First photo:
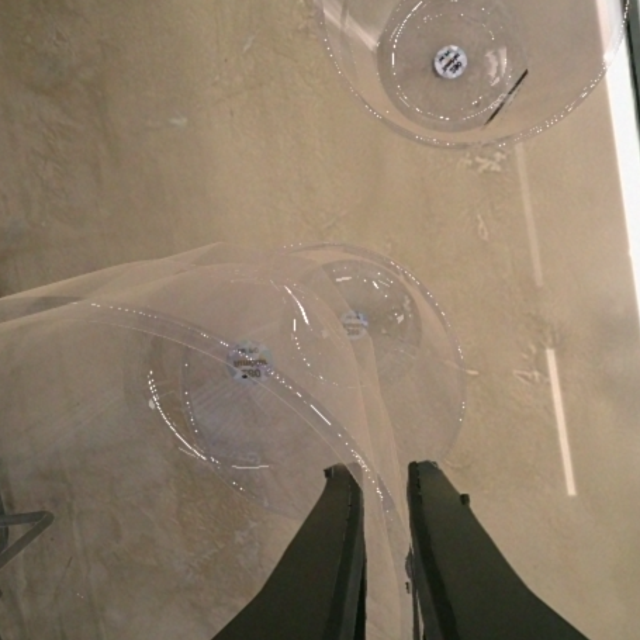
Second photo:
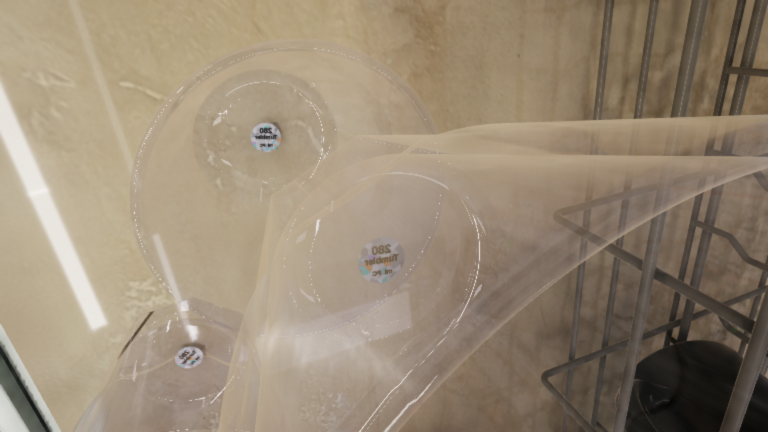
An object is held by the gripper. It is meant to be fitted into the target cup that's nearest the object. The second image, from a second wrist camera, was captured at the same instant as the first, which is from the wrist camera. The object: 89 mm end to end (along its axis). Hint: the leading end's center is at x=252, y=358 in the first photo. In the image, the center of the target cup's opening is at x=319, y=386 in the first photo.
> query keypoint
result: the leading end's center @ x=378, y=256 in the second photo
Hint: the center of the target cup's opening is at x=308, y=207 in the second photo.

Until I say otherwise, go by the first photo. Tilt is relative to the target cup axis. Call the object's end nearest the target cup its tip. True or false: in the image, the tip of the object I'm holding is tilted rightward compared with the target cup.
False
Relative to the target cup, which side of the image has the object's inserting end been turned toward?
Left
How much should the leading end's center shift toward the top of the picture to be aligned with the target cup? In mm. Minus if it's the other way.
-10.7
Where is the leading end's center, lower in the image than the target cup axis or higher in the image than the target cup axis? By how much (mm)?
10.7 mm higher
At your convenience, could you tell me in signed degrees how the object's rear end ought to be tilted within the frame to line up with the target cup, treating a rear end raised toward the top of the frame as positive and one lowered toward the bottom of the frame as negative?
+6.5°
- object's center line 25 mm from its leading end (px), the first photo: x=227, y=398
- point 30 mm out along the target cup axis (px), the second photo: x=338, y=257
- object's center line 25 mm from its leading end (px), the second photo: x=414, y=296
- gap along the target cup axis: 11.4 mm
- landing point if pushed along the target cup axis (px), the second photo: x=364, y=238
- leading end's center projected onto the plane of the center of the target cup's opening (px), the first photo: x=263, y=348
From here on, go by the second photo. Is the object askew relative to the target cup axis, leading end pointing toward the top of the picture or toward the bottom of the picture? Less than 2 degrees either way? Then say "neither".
down
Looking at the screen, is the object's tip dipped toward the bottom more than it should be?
Yes
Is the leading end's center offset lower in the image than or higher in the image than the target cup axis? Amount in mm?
11.9 mm lower
